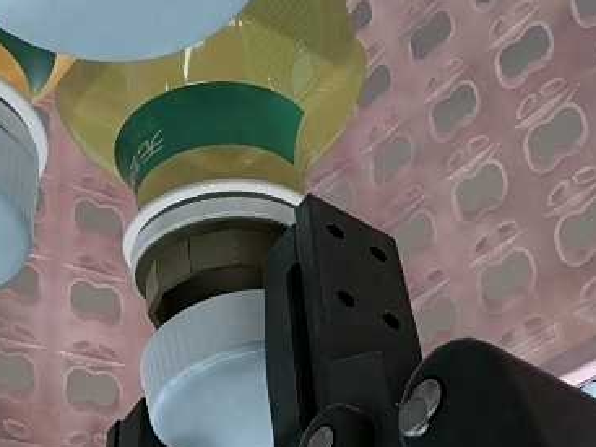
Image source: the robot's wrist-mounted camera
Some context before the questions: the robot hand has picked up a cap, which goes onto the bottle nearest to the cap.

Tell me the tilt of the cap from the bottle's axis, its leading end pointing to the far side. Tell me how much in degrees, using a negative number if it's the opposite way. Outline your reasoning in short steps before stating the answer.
Leading end at [239, 355]
10 mm back along its center line: [250, 397]
If it were straight, that would be at [244, 402]
The difference has a component of 3.4 px to the near side
At about 2.23 px/mm, that's 3.4 / 2.23 = 1.5 mm
Its back end leans asin(1.5 / 10) = 9° that way, so its leading end points to the far side
Answer: +9

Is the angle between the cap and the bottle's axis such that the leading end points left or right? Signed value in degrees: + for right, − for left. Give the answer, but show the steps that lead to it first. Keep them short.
Leading end at [239, 355]
10 mm back along its center line: [250, 397]
If it were straight, that would be at [244, 402]
The difference has a component of 6.0 px right
At about 5.29 px/mm, that's 6.0 / 5.29 = 1.1 mm
Its back end leans asin(1.1 / 10) = 6° that way, so its leading end points left
Answer: -6

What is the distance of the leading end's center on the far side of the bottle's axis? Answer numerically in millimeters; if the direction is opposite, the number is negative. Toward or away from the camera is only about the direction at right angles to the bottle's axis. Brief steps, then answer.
Leading end at [239, 355], bottle at [232, 311]
Gap along the axis ≈ 8.8 mm
Pushed straight on, it lands at [235, 316]
Its miss has a component of 5.2 px to the far side
Scale that way ≈ 2.54 px/mm
Offset = 5.2 / 2.54 = 2.0 mm
Answer: +2.0

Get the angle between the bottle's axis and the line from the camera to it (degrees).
60°
